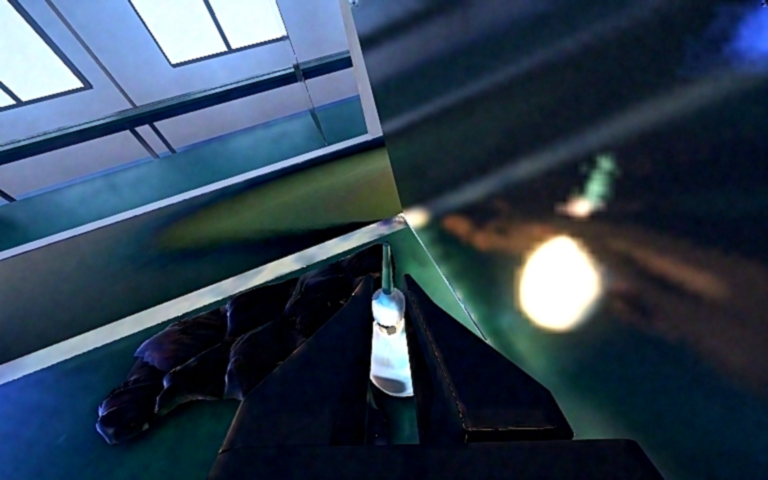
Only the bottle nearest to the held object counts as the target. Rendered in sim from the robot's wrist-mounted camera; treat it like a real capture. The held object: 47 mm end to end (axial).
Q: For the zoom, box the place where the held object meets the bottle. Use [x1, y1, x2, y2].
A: [340, 260, 440, 360]
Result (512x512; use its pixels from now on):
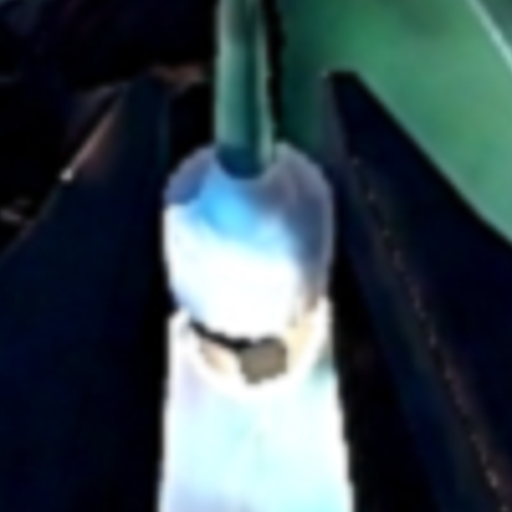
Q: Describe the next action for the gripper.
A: Tilt the held object's upper end 8° left and 3° farther from the camera, pivoting on its bottom. Shift the held object 1.7 mm left. Then slide it straight on.
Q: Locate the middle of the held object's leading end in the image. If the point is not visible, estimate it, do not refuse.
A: [249, 262]
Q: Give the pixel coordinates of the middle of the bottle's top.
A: [241, 292]
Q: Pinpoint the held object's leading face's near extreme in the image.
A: [275, 339]
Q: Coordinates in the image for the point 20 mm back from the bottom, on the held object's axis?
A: [244, 142]
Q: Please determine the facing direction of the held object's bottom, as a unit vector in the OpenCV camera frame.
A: [0.03, 0.72, 0.69]
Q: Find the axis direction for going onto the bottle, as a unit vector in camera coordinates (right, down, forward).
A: [0.18, 0.72, 0.67]
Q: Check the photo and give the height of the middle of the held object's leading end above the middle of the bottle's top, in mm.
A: 5.6
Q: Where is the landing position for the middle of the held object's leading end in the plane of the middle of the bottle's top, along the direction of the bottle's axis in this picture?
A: [259, 290]
